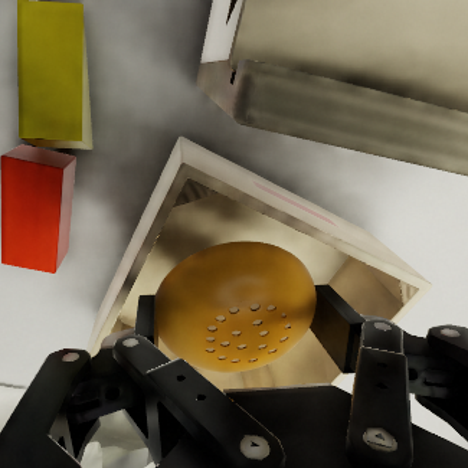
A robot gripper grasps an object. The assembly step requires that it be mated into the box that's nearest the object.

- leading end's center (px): [232, 307]
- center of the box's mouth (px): [242, 337]
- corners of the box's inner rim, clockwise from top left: [188, 177], [418, 290], [276, 441], [88, 379]
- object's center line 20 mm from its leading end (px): [241, 340]
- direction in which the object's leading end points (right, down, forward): [-0.06, -0.63, 0.77]
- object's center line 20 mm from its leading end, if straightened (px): [239, 334]
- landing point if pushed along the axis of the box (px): [230, 298]
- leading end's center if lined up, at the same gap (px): [244, 347]
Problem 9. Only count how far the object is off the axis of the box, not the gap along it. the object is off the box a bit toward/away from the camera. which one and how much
toward, 24.7 mm
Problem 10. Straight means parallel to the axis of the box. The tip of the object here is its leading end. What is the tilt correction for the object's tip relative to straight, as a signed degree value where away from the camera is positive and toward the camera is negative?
+10°
